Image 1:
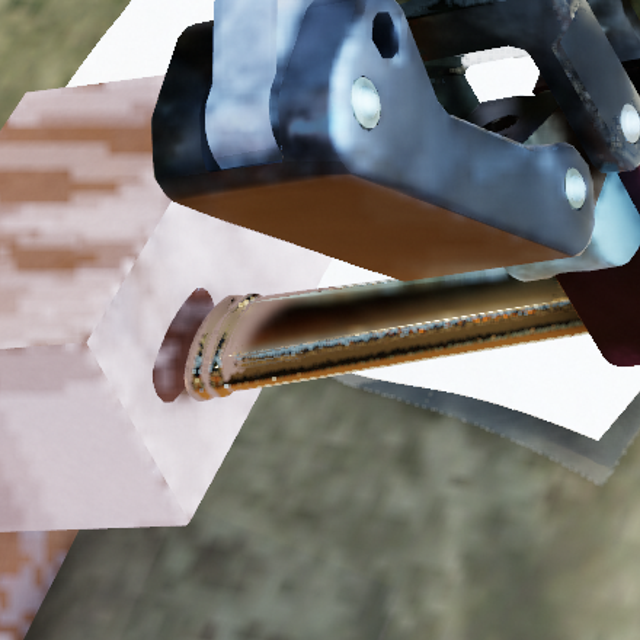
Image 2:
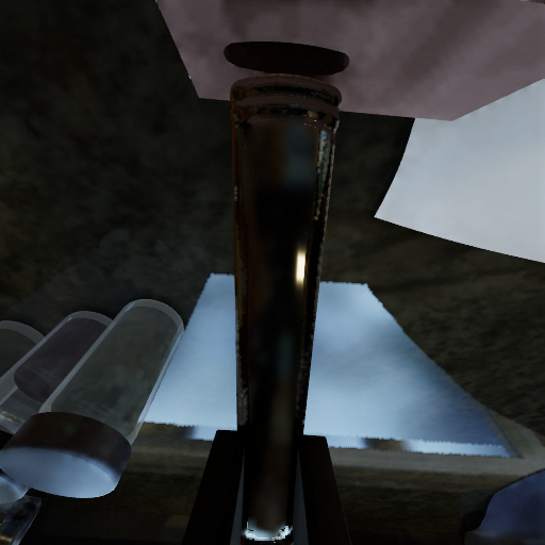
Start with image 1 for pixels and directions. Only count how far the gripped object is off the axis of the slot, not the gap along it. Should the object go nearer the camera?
Yes
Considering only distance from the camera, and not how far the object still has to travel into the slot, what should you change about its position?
Move it closer to the camera
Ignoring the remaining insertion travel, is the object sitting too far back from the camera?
Yes.
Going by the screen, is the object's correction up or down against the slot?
The correction is up on the screen.
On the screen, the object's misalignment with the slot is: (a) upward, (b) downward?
(b) downward
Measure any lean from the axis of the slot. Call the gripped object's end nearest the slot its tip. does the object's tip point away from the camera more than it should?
yes
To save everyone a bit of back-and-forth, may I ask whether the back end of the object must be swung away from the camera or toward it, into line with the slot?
Away
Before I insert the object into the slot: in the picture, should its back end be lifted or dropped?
Dropped
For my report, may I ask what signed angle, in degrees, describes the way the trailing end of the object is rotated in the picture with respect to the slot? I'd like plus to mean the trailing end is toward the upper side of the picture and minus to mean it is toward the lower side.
+3.5°
